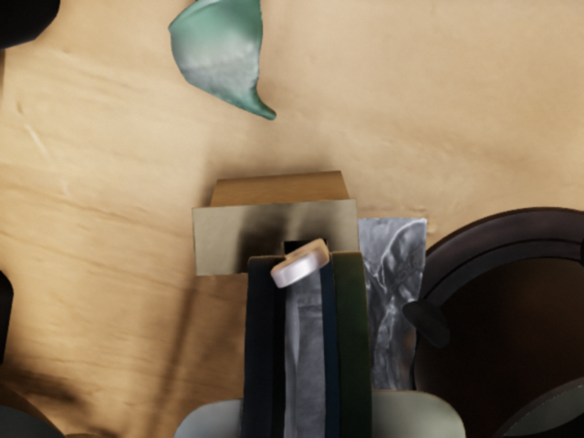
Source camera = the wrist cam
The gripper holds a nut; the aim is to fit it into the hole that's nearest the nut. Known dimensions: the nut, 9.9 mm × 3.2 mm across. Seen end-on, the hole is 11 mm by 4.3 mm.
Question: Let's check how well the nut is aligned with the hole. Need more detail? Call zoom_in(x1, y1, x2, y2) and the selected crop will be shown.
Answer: zoom_in(250, 190, 350, 290)
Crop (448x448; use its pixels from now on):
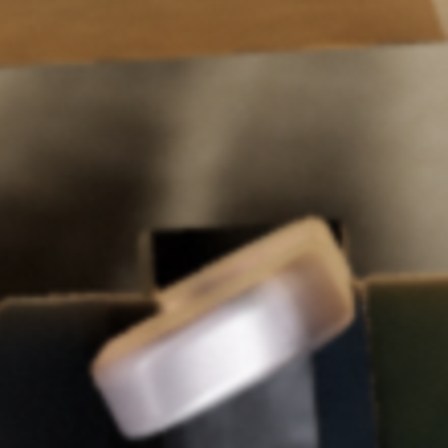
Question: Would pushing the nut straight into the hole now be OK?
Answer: Not yet. Roll the nut 25° clockwise, as seen from its tail end. Then guide it straight in.
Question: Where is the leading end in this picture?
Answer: (240, 289)
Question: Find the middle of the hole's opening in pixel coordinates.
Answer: (243, 266)
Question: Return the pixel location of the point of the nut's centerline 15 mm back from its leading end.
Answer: (227, 327)
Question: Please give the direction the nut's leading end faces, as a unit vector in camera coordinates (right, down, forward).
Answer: [0.05, -0.04, 1.00]
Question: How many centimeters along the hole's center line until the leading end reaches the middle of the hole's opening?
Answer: Hard to tell when looking along the axis: about 0.80 to 2.30 cm. A side view would settle it.
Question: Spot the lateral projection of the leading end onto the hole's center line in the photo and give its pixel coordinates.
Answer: (236, 298)
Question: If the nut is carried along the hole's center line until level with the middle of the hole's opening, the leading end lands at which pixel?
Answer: (246, 259)
